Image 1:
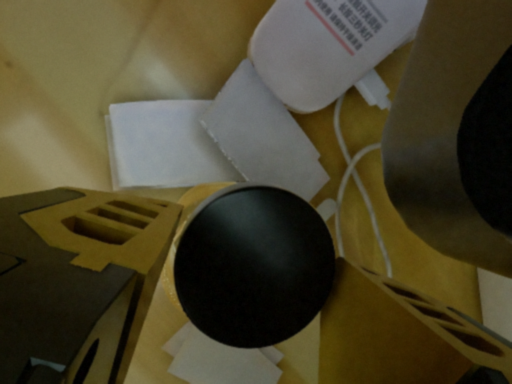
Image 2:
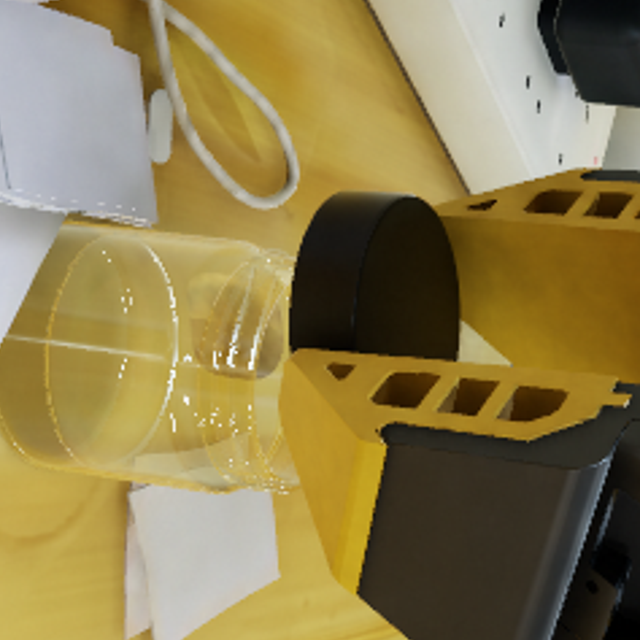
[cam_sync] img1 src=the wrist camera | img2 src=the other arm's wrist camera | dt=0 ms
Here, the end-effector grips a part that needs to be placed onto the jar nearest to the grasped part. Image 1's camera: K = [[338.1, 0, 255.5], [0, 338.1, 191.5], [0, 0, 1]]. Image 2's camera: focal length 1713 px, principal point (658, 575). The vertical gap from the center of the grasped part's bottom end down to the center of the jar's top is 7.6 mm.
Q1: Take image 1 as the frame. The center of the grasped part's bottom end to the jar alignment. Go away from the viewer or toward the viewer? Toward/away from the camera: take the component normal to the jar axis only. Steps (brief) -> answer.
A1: Image 1: leading end at (251, 255), jar at (224, 269)
Image 2: leading end at (345, 323), jar at (304, 378)
Let g be the gap along the axis, d the offset away from image 1's camera, and s the offset to the right in image 1
s ≈ 10.0 mm
In image 1 it looks -3.2 mm out along the axis: 0.4 g + 0.91 d - 0.09 s = -3.2
In image 2 it looks 6.4 mm out along the axis: 0.9 g + 0.39 d + 0.17 s = 6.4
Solving: g = 7.8 mm, d = -6.0 mm
So: away
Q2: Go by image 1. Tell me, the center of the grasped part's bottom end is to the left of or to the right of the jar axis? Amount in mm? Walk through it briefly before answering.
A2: Leading end at (251, 255), jar at (224, 269)
Gap along the axis ≈ 7.6 mm
Pushed straight on, it lands at (248, 248)
Its miss has a component of 28.2 px to the right
Scale that way ≈ 2.83 px/mm
Offset = 28.2 / 2.83 = 10.0 mm
So: right, 10.0 mm
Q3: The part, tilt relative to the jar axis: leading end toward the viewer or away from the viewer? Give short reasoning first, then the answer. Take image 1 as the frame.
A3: If it were straight, the part would be seen about 22° from end-on
It's seen about 19° from end-on
Its tail end leans 22 - 19 = 3° toward the viewer, so its leading end points away from the viewer
So: away
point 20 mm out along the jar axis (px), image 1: (228, 296)
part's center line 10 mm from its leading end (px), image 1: (256, 265)
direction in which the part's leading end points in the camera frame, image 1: [-0.15, -0.12, 0.98]
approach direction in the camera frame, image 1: [-0.14, -0.18, 0.97]
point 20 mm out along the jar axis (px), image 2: (400, 391)
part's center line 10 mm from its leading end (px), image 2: (393, 326)
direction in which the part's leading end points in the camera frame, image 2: [-0.96, -0.11, 0.27]
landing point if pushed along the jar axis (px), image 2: (308, 318)
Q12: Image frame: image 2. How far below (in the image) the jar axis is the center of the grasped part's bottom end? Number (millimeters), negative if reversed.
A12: -11.5
